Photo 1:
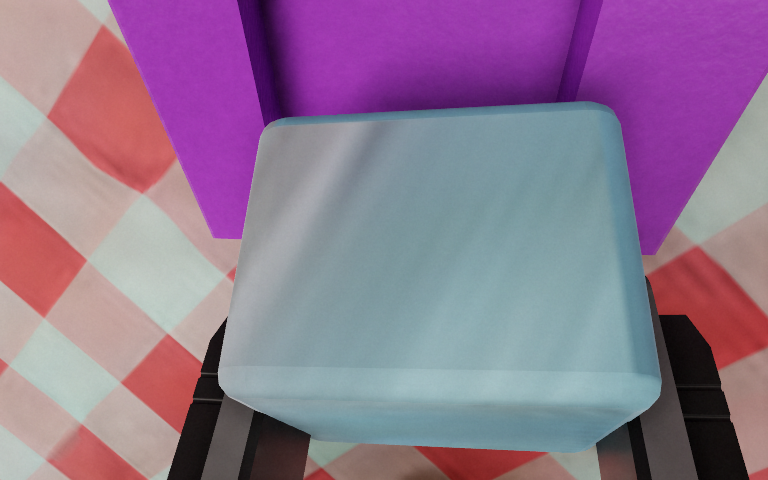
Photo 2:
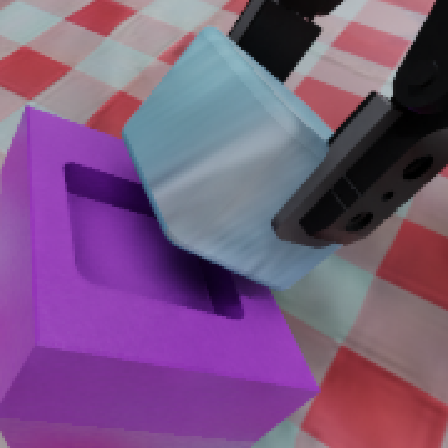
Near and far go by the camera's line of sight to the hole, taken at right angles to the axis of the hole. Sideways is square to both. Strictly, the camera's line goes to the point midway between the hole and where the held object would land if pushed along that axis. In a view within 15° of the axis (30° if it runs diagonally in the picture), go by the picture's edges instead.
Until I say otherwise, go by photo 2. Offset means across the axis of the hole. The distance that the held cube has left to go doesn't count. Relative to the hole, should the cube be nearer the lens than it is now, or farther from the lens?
Nearer
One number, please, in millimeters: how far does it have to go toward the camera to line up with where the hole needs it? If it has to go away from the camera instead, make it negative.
+12 mm
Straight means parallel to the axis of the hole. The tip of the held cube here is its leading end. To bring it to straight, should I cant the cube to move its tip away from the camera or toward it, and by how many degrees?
Tip away from the camera, 6.9°
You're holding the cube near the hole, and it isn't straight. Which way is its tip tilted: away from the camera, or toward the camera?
toward
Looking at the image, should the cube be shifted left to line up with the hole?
Yes
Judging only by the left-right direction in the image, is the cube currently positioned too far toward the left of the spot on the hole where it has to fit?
No
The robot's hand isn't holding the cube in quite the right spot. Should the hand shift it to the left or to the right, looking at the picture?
It should shift it to the left.
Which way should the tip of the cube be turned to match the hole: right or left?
Right
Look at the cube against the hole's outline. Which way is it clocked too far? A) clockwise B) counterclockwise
B
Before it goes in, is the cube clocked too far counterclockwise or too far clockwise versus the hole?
counterclockwise
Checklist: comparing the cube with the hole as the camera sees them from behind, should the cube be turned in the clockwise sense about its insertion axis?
Yes
